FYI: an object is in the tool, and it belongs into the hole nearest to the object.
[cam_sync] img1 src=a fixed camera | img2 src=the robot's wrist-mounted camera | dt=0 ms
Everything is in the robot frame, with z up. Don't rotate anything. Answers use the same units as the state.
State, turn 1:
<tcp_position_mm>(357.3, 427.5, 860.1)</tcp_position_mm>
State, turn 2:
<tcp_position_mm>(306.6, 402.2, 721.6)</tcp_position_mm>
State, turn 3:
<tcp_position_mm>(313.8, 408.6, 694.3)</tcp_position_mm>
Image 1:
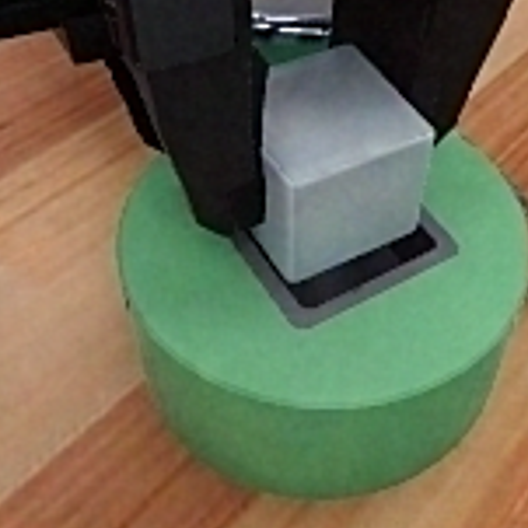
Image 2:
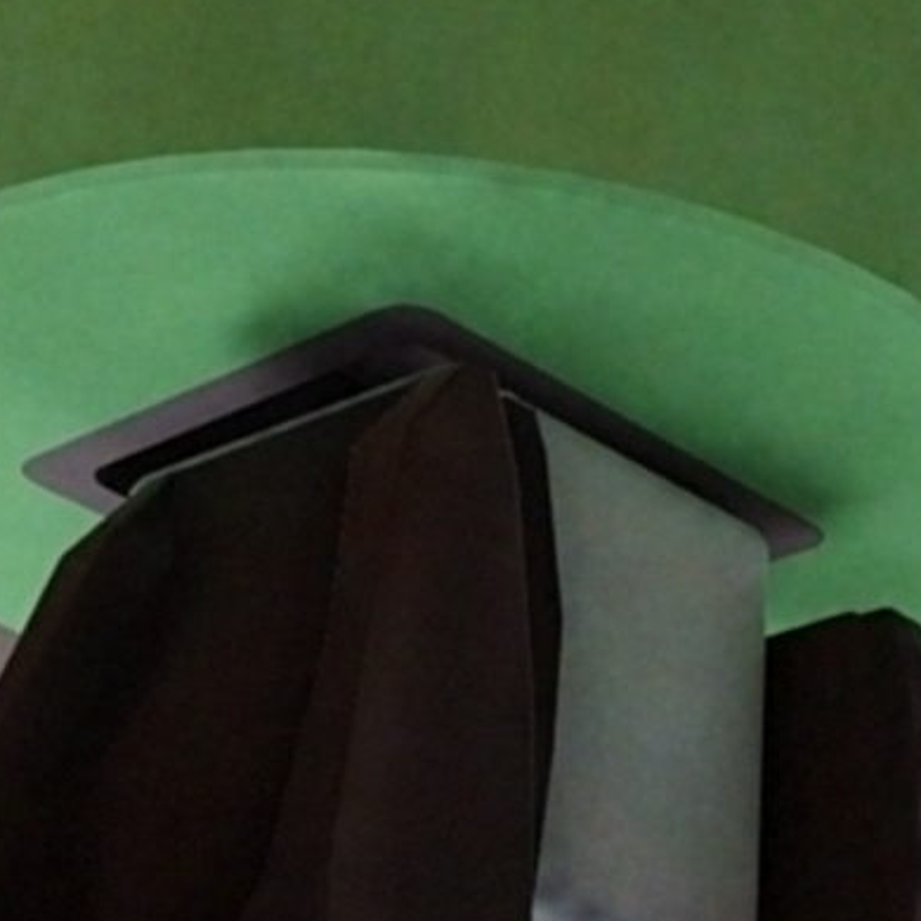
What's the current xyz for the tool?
(313.8, 408.6, 694.3)
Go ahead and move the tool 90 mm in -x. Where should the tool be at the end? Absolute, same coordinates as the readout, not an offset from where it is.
(223.8, 408.6, 694.3)
